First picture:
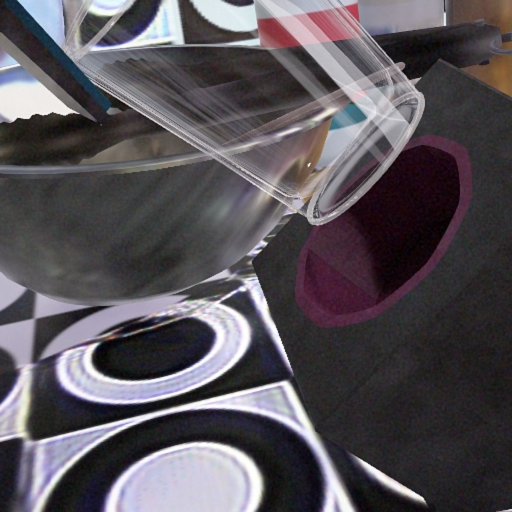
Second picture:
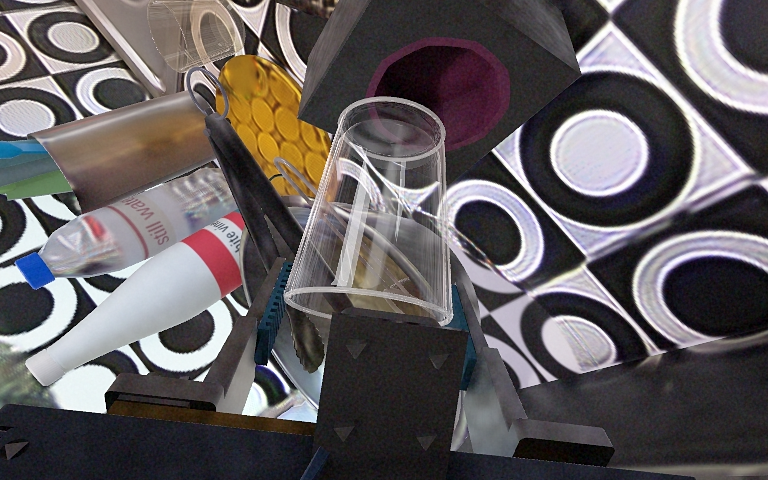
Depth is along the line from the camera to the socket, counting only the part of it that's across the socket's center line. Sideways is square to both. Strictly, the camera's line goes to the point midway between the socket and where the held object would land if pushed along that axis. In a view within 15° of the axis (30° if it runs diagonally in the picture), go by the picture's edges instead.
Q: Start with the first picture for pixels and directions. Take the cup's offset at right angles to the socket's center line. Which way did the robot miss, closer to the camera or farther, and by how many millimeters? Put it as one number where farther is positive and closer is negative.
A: +20.5 mm
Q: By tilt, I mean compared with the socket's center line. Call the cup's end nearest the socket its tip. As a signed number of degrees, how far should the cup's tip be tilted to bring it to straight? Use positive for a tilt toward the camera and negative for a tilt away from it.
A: -13.0°
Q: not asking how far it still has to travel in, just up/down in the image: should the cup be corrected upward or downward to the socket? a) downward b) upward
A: a
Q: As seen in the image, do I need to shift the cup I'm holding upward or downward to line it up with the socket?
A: downward
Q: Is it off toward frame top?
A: Yes
